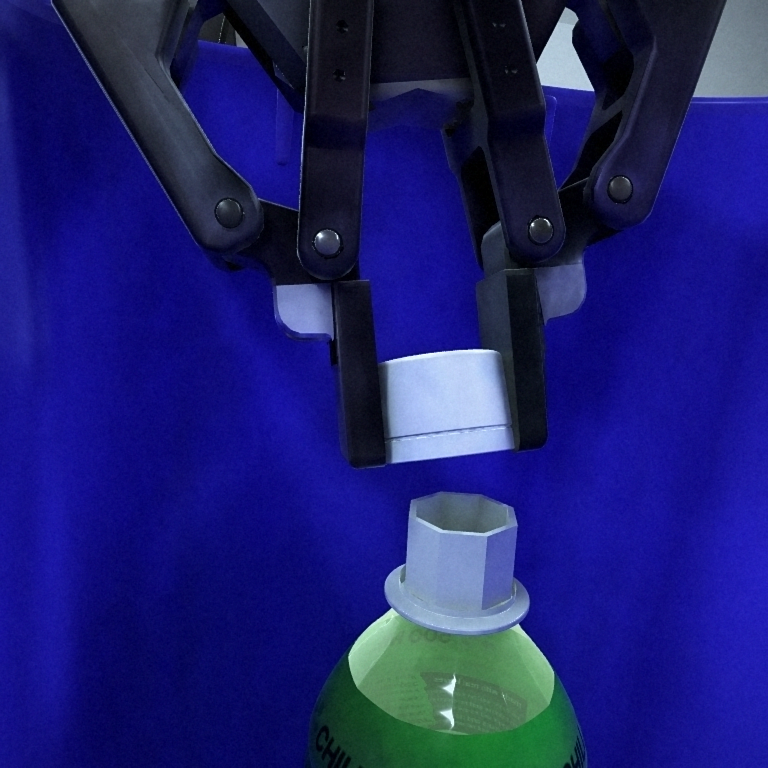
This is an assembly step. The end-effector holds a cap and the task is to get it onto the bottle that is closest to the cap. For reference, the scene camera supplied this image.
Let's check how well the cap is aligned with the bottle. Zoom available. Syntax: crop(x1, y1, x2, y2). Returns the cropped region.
crop(290, 310, 550, 570)
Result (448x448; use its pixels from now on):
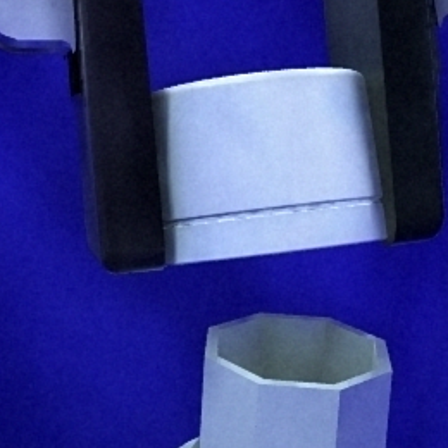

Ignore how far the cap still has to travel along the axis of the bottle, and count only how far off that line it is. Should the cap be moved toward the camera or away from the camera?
away from the camera

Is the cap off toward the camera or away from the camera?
toward the camera

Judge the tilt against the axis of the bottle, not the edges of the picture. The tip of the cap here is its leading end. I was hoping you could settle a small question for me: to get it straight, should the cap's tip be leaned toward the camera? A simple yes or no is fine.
No

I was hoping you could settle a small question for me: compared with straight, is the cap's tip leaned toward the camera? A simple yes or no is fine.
Yes

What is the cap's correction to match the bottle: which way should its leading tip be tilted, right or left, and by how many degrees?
Left, 11.3 degrees

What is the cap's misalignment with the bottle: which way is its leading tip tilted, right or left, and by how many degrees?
Right, 11.3 degrees
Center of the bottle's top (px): [296, 348]
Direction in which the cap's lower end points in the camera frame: [0.12, 0.99, -0.10]
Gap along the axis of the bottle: 1.3 cm
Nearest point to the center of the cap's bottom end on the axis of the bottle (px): [303, 253]
